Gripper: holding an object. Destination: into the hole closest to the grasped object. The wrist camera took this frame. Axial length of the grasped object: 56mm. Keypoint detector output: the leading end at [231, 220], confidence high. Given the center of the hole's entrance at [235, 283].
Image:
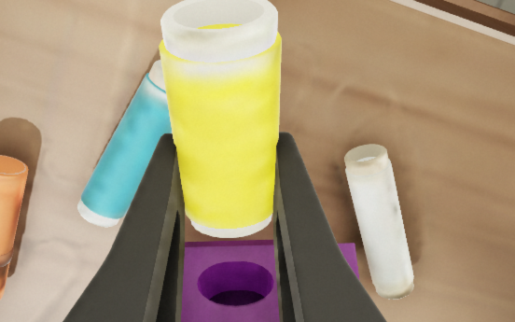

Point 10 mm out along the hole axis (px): [234, 269]
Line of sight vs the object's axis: 36°
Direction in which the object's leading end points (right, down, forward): [0.01, 0.63, 0.77]
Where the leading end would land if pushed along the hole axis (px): [235, 272]
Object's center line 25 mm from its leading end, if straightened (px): [226, 161]
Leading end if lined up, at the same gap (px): [231, 232]
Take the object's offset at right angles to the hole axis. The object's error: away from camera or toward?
Away from the camera.
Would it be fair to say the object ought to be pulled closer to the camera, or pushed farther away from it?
pulled
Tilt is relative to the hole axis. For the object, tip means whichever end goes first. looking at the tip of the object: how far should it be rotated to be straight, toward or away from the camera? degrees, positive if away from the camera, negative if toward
+9°
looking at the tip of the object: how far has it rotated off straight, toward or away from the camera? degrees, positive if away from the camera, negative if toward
-9°
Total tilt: 9°
